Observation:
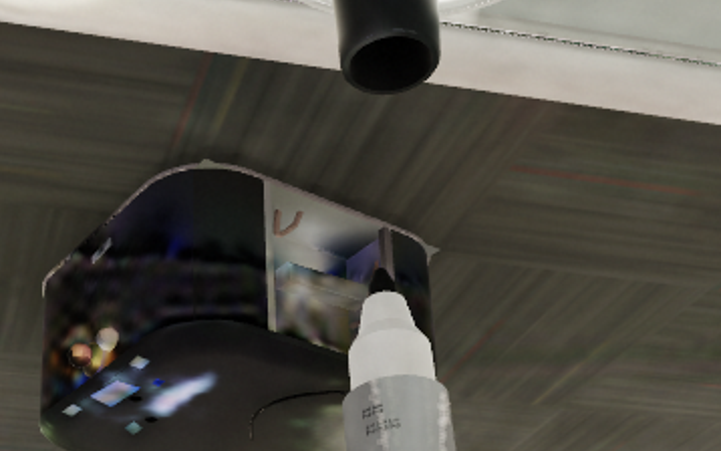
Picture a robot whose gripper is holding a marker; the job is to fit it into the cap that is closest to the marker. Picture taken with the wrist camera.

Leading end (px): (380, 269)
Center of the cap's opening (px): (390, 64)
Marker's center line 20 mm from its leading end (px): (392, 377)
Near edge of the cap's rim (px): (388, 36)
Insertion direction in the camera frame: [0.01, -0.93, 0.37]
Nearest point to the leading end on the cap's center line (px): (405, 246)
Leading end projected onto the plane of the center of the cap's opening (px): (366, 91)
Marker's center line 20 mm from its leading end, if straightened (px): (388, 383)

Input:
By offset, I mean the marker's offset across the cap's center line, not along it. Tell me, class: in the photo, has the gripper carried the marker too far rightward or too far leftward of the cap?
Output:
It has carried it too far leftward.

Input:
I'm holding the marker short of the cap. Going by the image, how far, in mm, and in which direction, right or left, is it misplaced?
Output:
4.2 mm, left

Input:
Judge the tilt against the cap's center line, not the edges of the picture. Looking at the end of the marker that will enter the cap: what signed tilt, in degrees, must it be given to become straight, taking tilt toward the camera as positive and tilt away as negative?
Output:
5°

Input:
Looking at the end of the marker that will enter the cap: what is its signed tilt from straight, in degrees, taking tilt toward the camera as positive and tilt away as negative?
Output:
-5°

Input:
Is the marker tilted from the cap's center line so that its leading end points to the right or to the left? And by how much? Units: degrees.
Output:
Left, 2°

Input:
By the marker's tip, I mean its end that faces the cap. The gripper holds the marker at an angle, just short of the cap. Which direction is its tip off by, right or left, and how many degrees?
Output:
Left, 2 degrees

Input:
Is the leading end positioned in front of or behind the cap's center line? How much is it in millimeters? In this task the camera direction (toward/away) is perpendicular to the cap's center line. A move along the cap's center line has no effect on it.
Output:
Behind, 6.0 mm
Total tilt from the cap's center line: 5°
